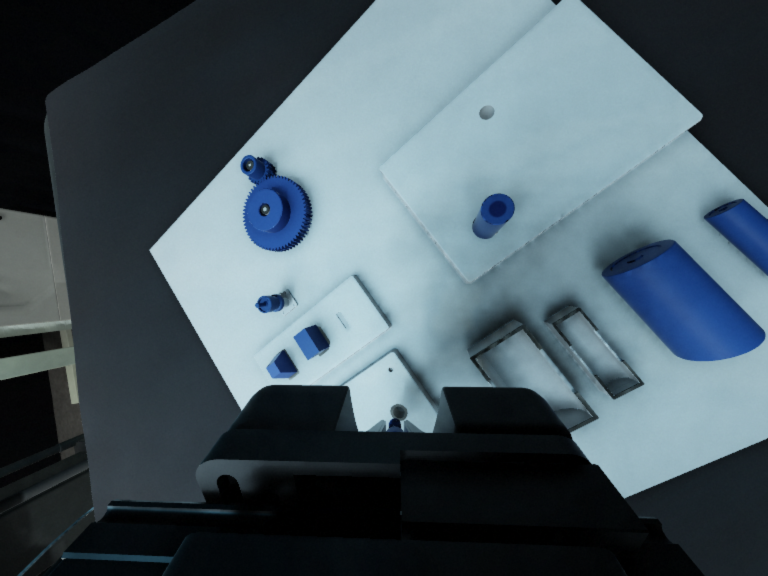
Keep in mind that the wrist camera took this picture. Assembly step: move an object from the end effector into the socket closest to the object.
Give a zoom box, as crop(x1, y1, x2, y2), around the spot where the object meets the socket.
crop(340, 370, 440, 470)
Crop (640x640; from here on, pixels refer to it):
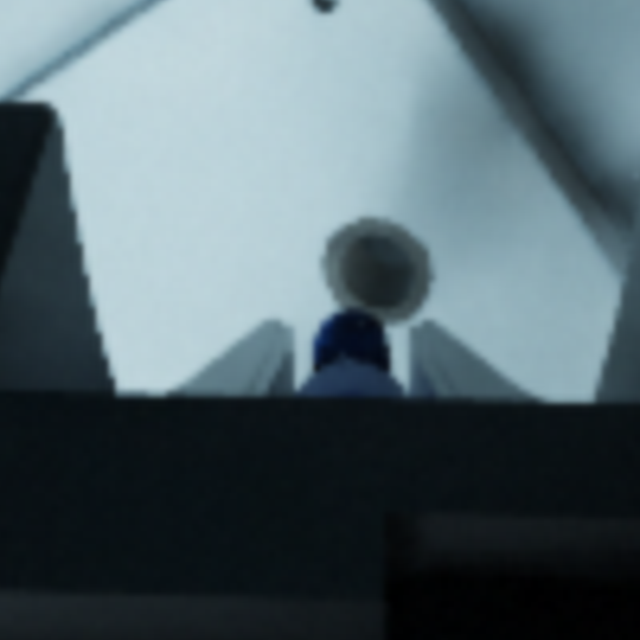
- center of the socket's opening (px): x=377, y=271
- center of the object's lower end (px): x=351, y=348
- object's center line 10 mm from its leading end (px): x=350, y=386
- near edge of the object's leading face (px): x=364, y=308
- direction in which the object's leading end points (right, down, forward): [0.05, 0.17, 0.98]
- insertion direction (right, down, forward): [0.25, -0.02, 0.97]
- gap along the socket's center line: 15 mm
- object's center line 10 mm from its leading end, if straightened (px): x=330, y=405
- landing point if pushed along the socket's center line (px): x=377, y=274
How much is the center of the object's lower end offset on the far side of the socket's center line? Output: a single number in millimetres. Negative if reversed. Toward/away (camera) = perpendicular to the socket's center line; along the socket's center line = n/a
0
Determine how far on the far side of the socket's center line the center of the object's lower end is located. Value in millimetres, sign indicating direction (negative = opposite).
0
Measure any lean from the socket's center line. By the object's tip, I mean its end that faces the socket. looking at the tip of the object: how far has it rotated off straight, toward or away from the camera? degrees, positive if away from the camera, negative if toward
+14.3°
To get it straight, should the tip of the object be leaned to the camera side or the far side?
Lean it 14.3° to the camera side.
